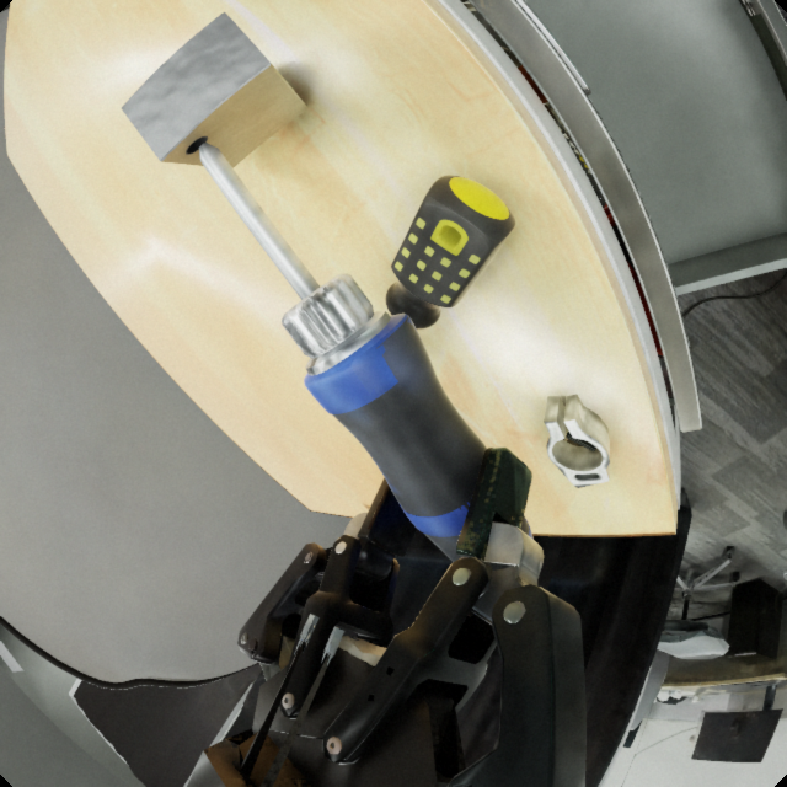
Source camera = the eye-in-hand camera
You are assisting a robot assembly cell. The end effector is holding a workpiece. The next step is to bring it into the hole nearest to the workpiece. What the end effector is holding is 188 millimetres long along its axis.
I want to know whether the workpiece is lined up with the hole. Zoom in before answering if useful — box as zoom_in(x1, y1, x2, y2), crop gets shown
zoom_in(140, 90, 280, 230)
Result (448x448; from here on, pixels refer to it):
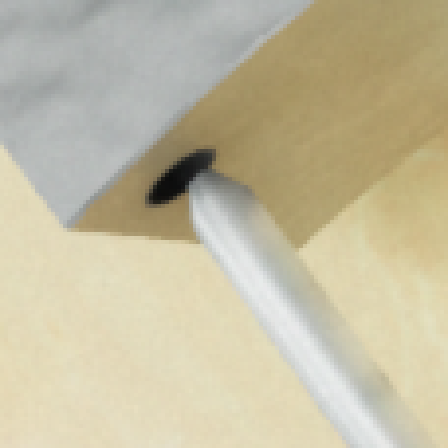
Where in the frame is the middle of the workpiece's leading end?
(201, 179)
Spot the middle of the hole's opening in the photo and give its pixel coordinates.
(180, 177)
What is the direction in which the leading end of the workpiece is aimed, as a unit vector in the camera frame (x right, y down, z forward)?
[-0.54, -0.77, -0.33]
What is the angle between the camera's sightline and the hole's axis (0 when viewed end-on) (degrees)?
67°
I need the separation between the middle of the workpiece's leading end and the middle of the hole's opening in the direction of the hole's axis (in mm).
3.2 mm
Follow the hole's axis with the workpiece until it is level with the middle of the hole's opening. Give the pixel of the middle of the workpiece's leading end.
(184, 157)
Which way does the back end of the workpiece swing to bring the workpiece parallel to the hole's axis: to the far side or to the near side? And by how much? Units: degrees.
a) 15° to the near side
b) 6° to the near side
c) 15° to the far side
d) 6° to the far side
d
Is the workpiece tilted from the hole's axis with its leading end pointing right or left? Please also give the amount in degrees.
right, 3°
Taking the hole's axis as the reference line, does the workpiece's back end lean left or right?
left
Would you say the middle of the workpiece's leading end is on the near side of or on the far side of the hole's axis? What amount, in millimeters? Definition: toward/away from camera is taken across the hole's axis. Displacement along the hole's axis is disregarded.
near side, 3.8 mm
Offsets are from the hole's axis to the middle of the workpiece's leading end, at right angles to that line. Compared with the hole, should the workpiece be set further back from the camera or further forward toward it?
Further back
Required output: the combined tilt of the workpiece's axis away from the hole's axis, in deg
6°
